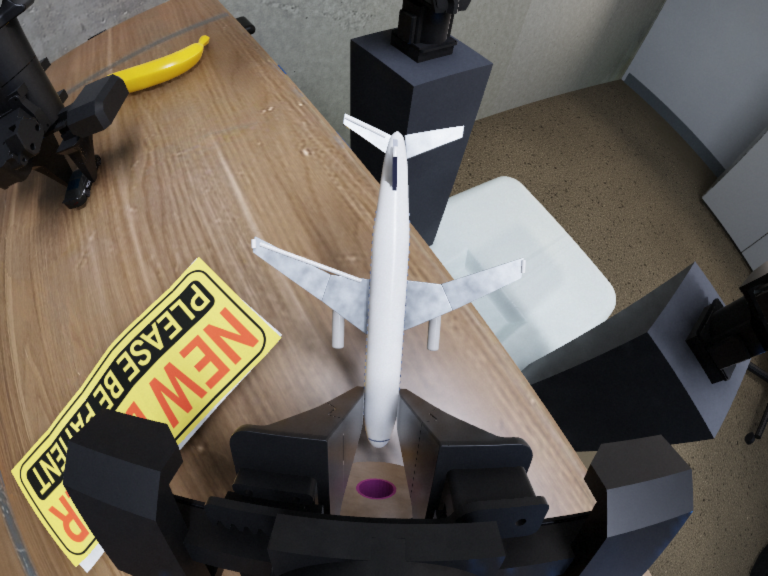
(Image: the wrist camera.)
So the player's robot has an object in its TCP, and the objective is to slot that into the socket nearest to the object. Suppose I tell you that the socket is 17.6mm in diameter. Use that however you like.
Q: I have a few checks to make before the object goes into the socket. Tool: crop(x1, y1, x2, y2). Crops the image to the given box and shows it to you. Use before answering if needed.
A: crop(290, 320, 480, 510)
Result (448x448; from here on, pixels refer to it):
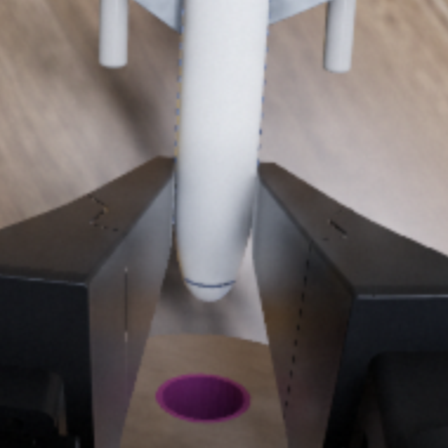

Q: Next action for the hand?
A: Tilt the object's rear end 3 degrees away from the camera, pivoting on its leading end. Shift the object 3 mm away from the camera. Then slide it straight in.

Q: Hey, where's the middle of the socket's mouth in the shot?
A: [203, 397]

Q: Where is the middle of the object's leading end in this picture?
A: [207, 299]

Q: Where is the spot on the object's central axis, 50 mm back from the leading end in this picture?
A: [219, 63]

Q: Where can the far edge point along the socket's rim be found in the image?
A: [204, 376]

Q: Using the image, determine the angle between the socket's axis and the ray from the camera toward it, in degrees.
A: 57 degrees

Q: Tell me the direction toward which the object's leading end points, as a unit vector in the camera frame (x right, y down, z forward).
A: [-0.05, 0.99, 0.09]

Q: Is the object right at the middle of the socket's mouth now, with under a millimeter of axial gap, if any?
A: No

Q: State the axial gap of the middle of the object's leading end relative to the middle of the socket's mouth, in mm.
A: 26 mm

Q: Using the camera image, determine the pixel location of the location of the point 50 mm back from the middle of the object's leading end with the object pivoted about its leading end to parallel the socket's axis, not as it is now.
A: [221, 59]

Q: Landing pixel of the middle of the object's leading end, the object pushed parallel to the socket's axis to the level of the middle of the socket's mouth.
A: [201, 404]
